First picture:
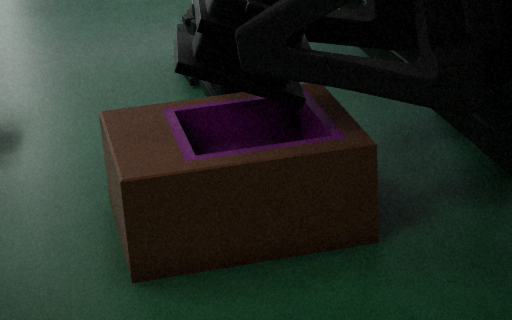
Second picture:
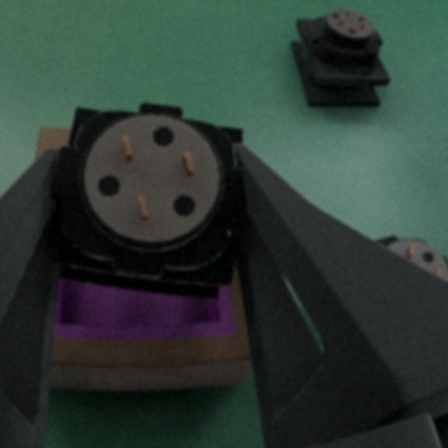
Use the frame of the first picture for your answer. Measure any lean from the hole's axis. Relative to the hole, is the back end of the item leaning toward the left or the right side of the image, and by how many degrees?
Toward the right side, 21 degrees
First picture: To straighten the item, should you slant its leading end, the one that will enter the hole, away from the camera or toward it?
away
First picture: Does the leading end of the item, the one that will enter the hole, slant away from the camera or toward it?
toward
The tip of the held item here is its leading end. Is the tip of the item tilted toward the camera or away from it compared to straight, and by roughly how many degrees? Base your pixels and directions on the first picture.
Toward the camera, 3°
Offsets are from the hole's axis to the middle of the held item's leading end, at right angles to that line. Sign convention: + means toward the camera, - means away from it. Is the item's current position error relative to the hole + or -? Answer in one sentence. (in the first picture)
The error is -.
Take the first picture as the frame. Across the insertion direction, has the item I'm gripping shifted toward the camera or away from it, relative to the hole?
It has shifted away from the camera.
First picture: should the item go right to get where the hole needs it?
yes
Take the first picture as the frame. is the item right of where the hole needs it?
no
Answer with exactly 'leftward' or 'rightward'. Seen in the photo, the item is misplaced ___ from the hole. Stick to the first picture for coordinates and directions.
leftward
